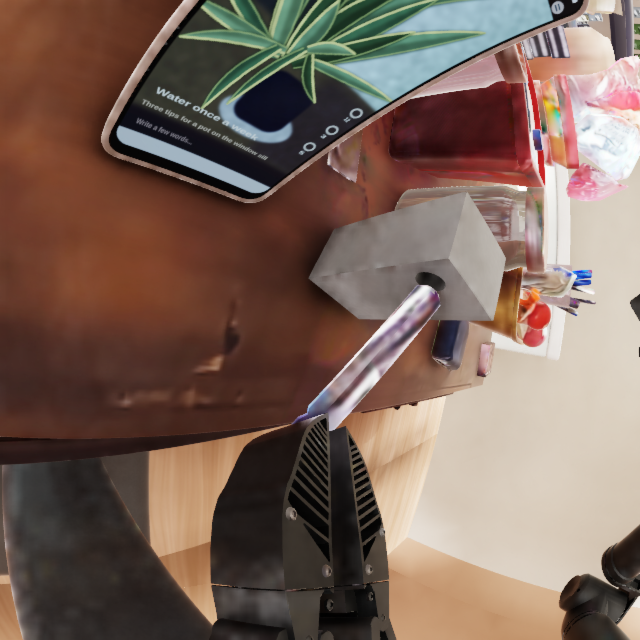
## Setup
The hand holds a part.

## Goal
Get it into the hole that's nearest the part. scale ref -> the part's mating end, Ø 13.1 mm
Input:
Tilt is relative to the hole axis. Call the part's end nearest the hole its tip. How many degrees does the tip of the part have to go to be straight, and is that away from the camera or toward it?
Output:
5.9°, away from the camera
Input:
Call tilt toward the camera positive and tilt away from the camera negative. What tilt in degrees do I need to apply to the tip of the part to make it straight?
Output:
-5.9°
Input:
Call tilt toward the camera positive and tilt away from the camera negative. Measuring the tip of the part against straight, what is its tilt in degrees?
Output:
+5.9°
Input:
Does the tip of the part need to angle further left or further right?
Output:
Further left
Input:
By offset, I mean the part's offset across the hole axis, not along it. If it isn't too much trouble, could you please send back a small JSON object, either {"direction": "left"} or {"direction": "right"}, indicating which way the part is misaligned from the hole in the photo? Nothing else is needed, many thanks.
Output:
{"direction": "right"}
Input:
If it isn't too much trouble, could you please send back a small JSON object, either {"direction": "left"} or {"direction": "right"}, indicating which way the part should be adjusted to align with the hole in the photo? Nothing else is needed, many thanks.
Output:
{"direction": "left"}
